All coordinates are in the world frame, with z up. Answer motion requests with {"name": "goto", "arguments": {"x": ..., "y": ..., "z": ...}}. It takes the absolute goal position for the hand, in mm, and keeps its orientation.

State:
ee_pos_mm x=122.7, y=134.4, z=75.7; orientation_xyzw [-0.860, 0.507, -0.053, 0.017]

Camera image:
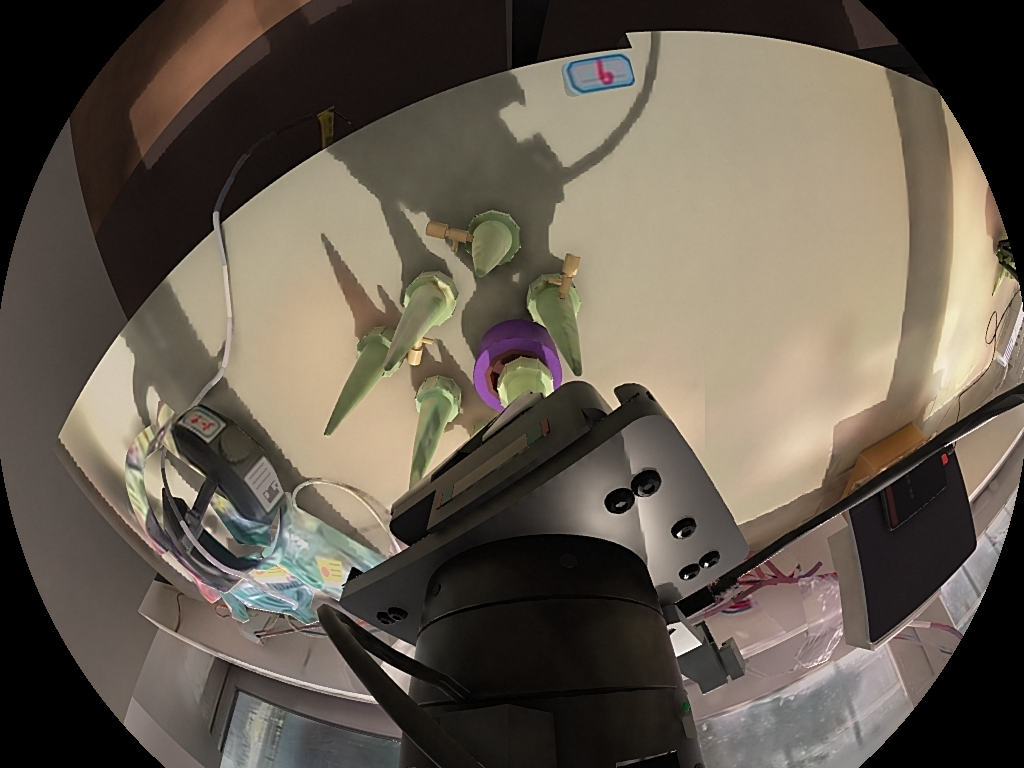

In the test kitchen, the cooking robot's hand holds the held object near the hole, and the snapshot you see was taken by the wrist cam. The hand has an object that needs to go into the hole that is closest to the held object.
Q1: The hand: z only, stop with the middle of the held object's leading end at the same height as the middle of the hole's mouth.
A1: {"name": "goto", "arguments": {"x": 122.7, "y": 134.4, "z": 71.1}}
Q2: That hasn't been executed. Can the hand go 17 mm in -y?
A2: {"name": "goto", "arguments": {"x": 122.7, "y": 117.4, "z": 75.7}}
